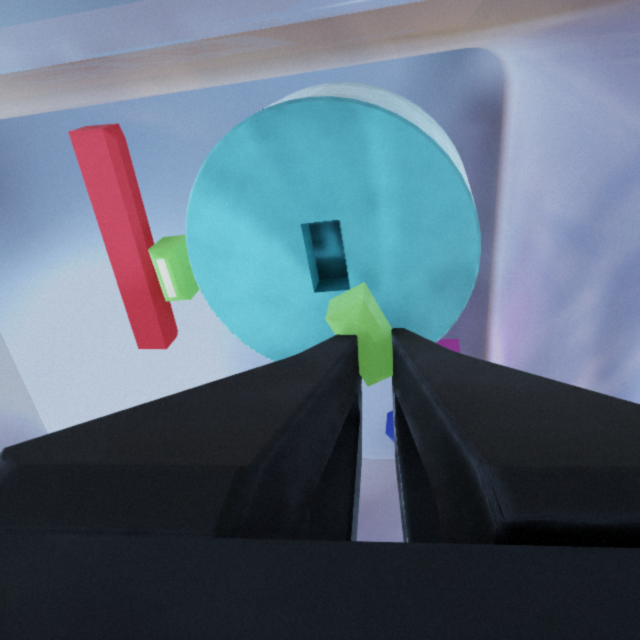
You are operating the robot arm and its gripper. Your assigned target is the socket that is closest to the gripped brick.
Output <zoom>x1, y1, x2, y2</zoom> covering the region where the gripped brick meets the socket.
<zoom>260, 120, 500, 360</zoom>
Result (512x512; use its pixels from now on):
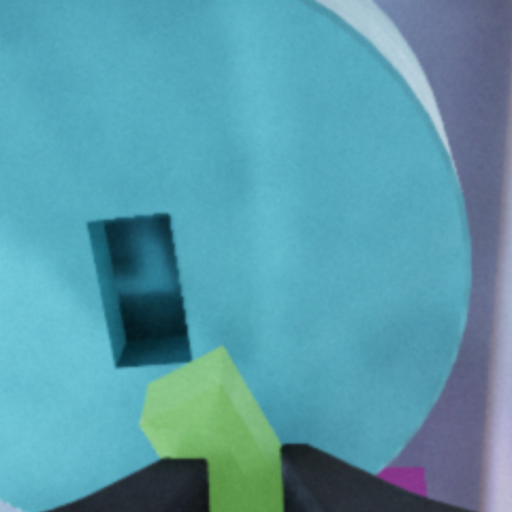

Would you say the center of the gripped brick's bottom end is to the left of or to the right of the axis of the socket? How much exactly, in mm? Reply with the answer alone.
12.2 mm right

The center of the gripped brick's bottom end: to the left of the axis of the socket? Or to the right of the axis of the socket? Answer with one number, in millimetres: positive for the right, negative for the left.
12.2

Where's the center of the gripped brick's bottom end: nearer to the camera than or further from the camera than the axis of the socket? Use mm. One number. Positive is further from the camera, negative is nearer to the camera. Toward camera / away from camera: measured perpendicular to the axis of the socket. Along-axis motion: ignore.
4.7

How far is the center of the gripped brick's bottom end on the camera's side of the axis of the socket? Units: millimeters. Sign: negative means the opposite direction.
-4.7

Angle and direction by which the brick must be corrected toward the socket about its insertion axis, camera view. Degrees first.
22° clockwise

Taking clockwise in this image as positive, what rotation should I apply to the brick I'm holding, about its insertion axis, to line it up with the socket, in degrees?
+22°

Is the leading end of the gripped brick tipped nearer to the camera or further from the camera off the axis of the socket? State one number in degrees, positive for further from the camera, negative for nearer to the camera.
7

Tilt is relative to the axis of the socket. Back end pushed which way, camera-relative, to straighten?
Away from the camera.

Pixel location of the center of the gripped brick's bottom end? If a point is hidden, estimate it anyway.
(227, 434)

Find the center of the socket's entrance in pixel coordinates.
(140, 293)

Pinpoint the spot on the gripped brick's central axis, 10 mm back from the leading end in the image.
(225, 481)

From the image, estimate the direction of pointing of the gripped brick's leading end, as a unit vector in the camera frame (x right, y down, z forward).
[0.10, -0.40, 0.91]

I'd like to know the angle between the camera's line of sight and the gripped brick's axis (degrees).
24

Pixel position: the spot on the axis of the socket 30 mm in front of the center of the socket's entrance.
(80, 439)

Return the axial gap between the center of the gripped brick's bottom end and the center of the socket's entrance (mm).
14.9

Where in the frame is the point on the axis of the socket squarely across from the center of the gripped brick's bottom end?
(114, 356)

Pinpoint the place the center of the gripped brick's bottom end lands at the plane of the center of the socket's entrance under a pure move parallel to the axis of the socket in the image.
(240, 364)
